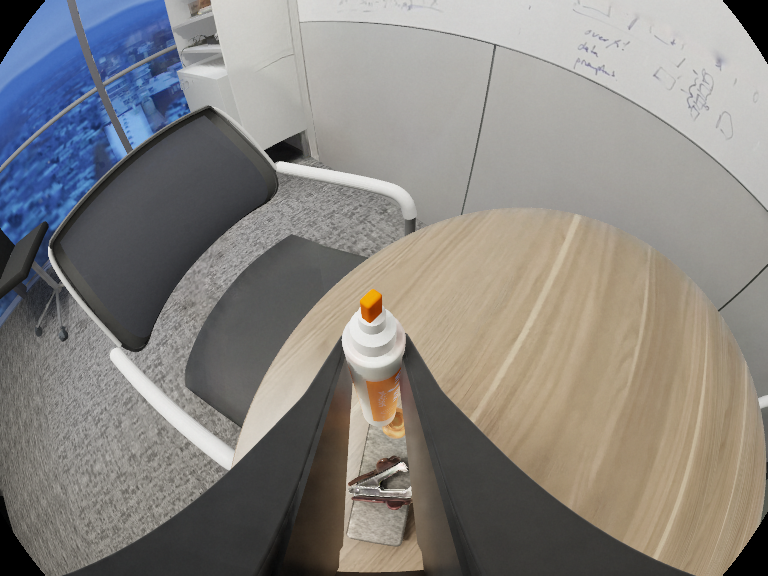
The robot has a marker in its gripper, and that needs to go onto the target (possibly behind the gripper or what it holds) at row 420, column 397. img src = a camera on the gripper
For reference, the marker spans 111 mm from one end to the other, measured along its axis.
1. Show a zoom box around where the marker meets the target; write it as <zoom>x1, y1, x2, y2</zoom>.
<zoom>330, 370, 430, 470</zoom>
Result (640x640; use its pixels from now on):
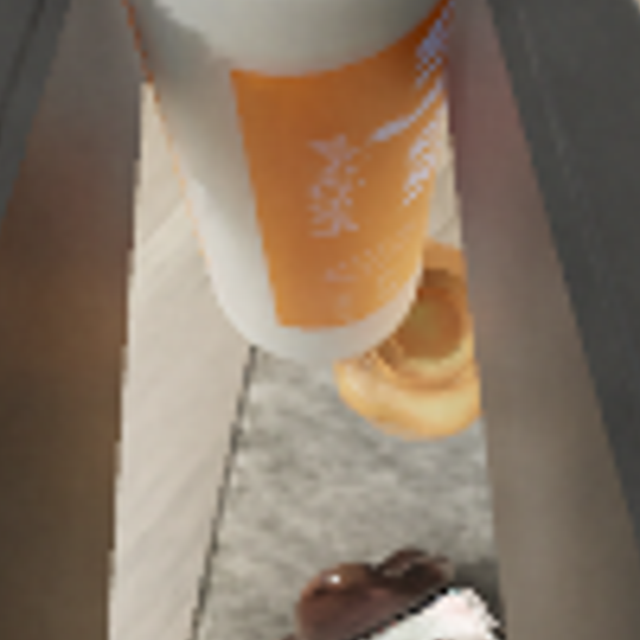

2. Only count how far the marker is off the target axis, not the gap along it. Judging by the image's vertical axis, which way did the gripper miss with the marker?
Up

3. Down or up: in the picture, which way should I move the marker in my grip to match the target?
down

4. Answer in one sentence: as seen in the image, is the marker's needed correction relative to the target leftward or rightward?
Its needed correction is rightward.

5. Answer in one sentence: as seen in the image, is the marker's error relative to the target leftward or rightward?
Its error is leftward.

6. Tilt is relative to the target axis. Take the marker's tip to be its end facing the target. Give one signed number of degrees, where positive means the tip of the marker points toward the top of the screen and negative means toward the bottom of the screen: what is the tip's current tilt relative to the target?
-2

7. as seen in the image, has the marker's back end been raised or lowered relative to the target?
it's been raised.
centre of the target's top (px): [429, 323]
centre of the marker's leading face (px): [315, 265]
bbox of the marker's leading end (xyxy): [213, 168, 419, 364]
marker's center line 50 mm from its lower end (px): [302, 91]
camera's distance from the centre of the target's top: 18.0 cm
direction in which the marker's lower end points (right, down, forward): [0.00, 0.58, 0.81]
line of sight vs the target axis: 9°

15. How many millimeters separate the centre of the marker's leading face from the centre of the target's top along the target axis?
Hard to tell when looking along the axis: about 0 to 13 mm. A side view would help.
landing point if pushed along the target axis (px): [318, 285]
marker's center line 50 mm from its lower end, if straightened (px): [297, 113]
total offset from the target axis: 11 mm
